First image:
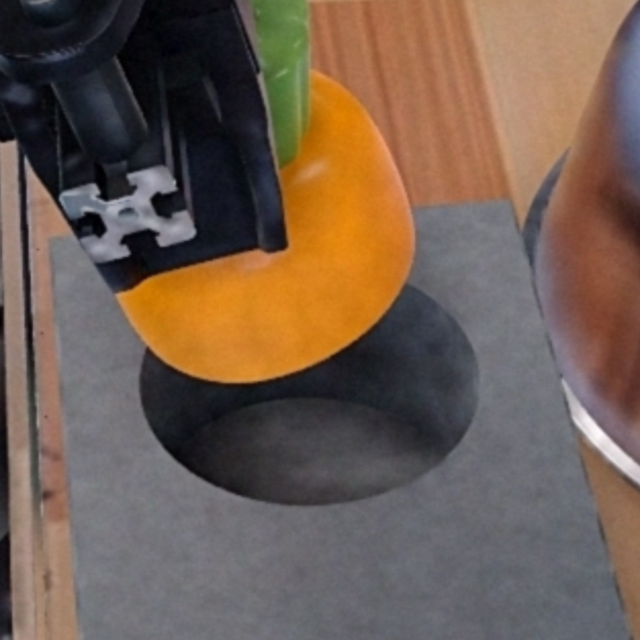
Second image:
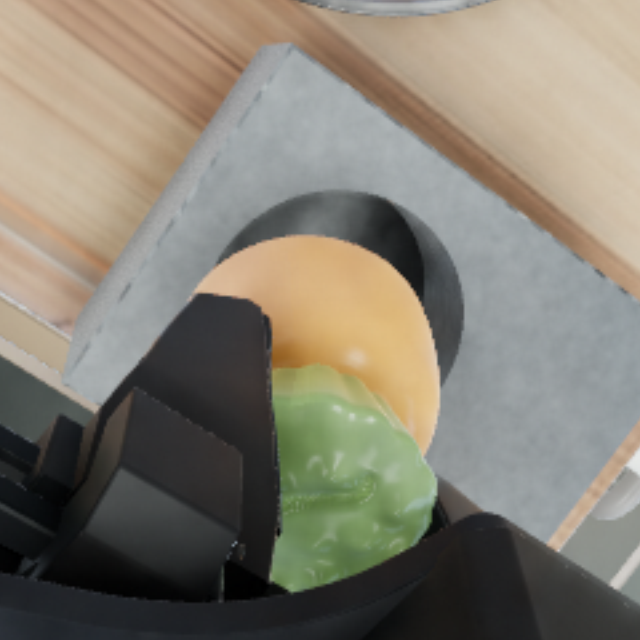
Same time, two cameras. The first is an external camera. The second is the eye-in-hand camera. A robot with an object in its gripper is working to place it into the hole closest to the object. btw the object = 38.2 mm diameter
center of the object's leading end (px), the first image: (273, 269)
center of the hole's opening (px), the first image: (310, 378)
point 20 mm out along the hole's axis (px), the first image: (311, 266)
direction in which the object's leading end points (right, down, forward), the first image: [0.26, 0.67, 0.70]
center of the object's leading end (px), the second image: (303, 347)
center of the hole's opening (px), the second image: (335, 324)
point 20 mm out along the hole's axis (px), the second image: (358, 356)
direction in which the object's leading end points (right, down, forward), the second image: [-0.03, -0.48, 0.88]
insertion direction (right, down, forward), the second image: [-0.17, -0.23, 0.96]
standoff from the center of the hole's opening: 14.3 mm
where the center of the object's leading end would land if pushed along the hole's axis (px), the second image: (291, 325)
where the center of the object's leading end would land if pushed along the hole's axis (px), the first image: (273, 348)
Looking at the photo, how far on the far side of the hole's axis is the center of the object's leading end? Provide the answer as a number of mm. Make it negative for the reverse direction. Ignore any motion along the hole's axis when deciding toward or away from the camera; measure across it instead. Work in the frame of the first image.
+5.4
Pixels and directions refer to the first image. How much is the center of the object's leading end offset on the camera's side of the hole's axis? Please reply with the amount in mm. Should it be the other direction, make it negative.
-5.4
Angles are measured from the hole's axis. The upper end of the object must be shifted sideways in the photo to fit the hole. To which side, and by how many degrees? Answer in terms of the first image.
Right, 16°
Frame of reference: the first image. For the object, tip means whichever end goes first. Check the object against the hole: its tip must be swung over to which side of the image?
Left
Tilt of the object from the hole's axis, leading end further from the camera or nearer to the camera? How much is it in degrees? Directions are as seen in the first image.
further, 5°
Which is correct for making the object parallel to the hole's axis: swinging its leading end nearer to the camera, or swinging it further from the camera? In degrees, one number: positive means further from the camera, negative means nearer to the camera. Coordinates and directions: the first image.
-5
